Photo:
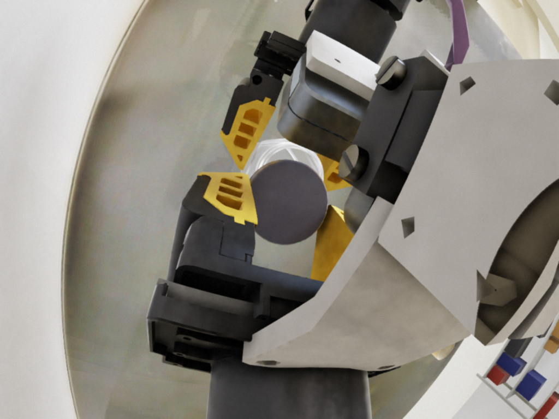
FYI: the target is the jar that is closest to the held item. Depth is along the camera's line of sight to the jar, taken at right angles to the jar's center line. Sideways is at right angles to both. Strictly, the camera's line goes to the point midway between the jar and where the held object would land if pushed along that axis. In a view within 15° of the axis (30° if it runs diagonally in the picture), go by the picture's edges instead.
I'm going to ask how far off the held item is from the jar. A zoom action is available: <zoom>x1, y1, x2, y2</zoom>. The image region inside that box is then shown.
<zoom>190, 110, 360, 280</zoom>
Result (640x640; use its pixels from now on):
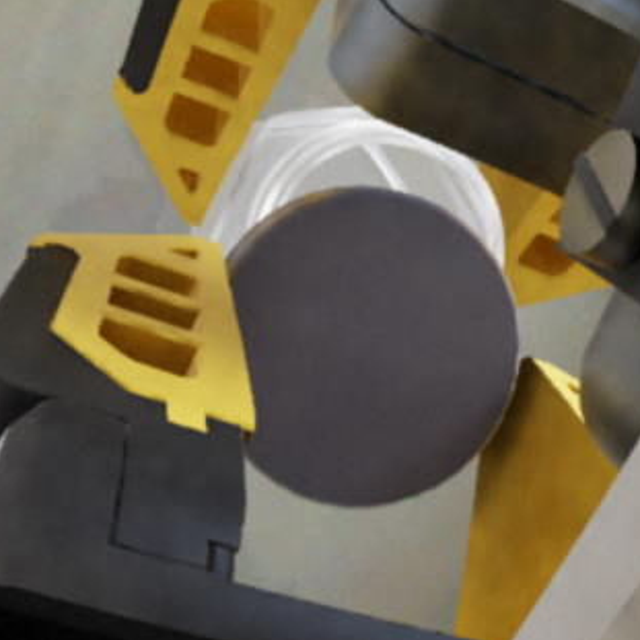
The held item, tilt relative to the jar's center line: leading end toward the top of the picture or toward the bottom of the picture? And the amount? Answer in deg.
3 deg down
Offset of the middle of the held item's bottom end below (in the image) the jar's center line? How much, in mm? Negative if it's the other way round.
15.1
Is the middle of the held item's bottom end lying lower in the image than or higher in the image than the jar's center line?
Lower
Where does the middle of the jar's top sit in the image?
[384, 253]
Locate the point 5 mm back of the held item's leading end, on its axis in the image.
[365, 349]
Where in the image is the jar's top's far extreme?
[488, 316]
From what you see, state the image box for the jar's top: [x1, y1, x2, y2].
[253, 121, 506, 380]
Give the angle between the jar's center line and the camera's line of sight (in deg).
16
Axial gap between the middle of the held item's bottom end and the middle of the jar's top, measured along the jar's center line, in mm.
9.7 mm
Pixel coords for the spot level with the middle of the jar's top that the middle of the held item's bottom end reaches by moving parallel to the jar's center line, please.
[343, 334]
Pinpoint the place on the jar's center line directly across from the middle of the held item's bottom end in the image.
[399, 259]
